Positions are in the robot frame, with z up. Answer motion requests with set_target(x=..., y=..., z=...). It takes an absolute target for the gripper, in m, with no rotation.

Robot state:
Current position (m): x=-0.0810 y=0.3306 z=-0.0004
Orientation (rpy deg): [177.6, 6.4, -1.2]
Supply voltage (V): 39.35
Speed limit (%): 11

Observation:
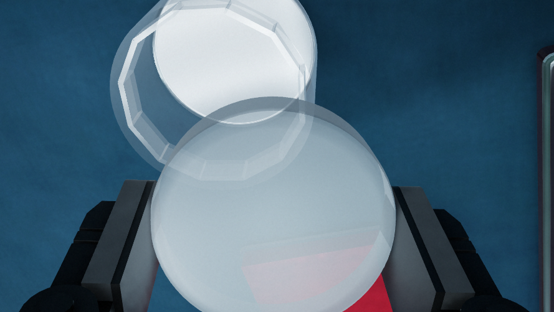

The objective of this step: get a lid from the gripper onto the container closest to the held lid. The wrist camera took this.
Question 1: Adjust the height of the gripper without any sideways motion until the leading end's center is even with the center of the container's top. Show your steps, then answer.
Now at x=-0.0810 y=0.3306 z=-0.0004
Move by x=0.0000 y=0.0000 z=-0.0171
x: -0.0810 + 0.0000 = -0.0810
y: 0.3306 + 0.0000 = 0.3306
z: -0.0004 - 0.0171 = -0.0175
Answer: set_target(x=-0.0810, y=0.3306, z=-0.0175)
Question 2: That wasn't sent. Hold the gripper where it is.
set_target(x=-0.0810, y=0.3306, z=-0.0004)
